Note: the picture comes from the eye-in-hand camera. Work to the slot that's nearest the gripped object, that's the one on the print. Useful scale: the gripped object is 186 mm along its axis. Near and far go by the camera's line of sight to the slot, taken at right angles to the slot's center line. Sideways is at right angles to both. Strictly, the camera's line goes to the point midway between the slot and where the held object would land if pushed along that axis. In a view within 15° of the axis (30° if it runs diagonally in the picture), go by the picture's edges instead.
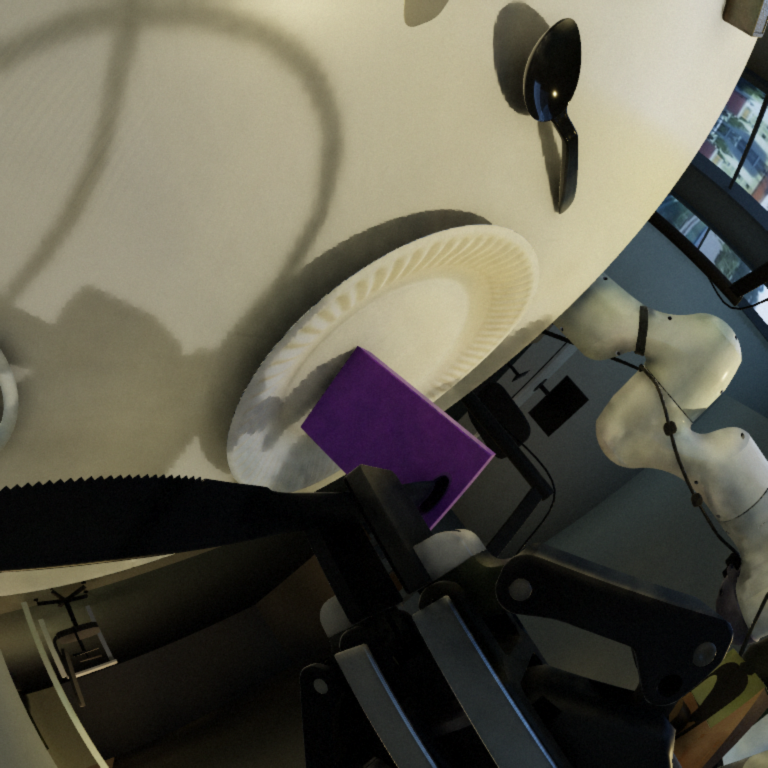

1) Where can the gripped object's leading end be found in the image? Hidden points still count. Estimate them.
[425, 496]

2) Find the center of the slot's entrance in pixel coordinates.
[430, 496]

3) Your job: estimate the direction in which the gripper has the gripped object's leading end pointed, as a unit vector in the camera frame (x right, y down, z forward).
[0.41, 0.21, 0.89]

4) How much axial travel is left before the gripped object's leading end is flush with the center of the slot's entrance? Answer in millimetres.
1 mm

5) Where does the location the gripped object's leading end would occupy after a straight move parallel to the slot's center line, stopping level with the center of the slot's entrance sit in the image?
[426, 495]

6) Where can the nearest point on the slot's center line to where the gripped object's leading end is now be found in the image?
[429, 497]

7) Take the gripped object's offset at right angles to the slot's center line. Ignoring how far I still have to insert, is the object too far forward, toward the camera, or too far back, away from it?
It's too far back.

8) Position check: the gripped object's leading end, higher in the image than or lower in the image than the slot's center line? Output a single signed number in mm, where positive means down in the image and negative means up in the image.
-1

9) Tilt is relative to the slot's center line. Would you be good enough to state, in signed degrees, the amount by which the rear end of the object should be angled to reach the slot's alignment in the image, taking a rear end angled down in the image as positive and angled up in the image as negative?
+4°

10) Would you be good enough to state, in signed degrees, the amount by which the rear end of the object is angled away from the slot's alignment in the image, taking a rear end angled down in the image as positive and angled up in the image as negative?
-4°
